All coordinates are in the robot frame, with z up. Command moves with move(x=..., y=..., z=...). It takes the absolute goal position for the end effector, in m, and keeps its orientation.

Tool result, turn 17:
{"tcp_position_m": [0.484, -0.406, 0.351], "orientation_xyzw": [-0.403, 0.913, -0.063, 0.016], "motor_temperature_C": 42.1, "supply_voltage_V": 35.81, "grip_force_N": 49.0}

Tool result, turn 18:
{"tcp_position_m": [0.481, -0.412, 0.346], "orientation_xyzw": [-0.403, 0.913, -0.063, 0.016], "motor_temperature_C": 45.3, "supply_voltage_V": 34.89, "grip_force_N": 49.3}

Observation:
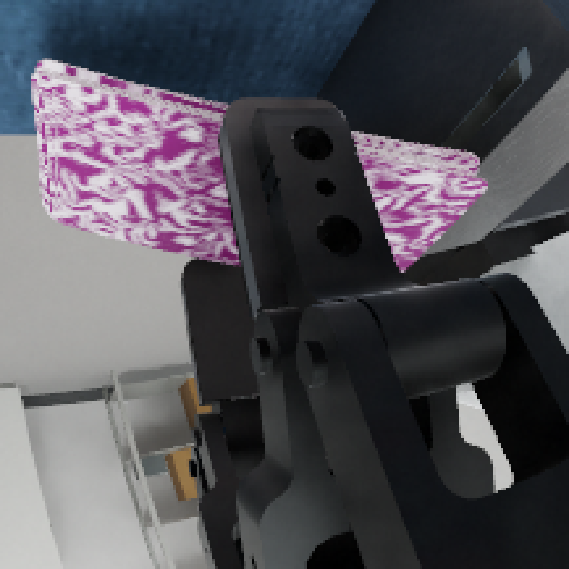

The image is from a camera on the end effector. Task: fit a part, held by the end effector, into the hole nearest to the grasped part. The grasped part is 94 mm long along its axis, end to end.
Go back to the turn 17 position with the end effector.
move(x=0.484, y=-0.406, z=0.351)
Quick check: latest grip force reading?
49.3 N
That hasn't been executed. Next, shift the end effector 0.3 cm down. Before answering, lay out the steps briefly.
Now at [0.481, -0.412, 0.346]
Move by [0.000, 0.000, -0.003]
x: 0.481 + 0.000 = 0.481
y: -0.412 + 0.000 = -0.412
z: 0.346 - 0.003 = 0.343
Answer: move(x=0.481, y=-0.412, z=0.343)
